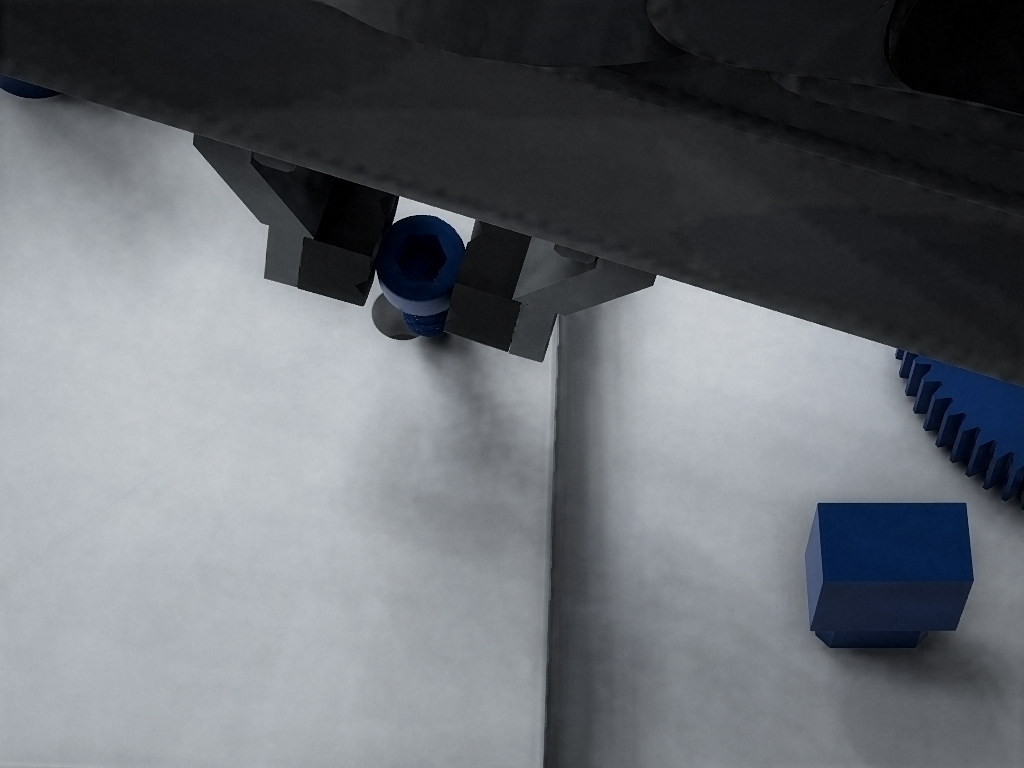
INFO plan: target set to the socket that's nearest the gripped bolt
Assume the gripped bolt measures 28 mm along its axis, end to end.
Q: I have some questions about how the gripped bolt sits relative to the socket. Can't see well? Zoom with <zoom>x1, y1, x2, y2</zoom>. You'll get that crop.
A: <zoom>300, 120, 560, 380</zoom>
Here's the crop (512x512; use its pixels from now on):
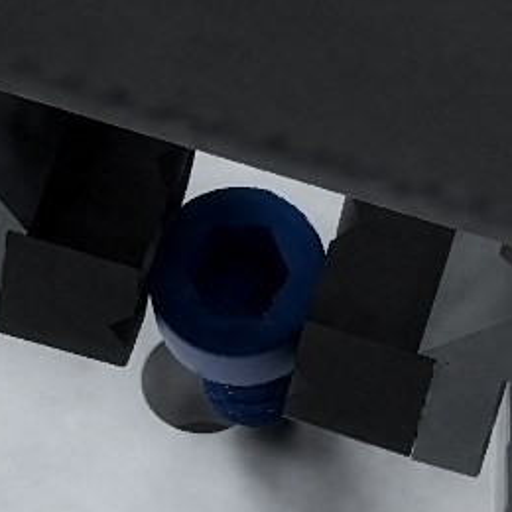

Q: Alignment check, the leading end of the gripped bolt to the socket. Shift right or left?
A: left

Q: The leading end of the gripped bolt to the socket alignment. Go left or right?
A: left

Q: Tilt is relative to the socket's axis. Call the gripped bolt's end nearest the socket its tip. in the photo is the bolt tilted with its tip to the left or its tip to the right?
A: right

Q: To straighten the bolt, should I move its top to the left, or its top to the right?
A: Top to the right

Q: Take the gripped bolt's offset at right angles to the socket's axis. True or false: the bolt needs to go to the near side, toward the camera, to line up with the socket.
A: False

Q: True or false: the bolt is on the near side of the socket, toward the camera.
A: True

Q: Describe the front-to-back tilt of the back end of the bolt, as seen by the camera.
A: Leaning toward the camera

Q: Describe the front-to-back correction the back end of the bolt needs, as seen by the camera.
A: Leaning away from the camera
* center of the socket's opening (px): (202, 379)
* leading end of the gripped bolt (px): (257, 375)
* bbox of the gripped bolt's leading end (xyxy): [202, 322, 311, 428]
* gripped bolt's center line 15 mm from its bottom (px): (246, 321)
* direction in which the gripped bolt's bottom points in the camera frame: [0.03, 0.24, 0.97]
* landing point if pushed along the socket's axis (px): (256, 396)
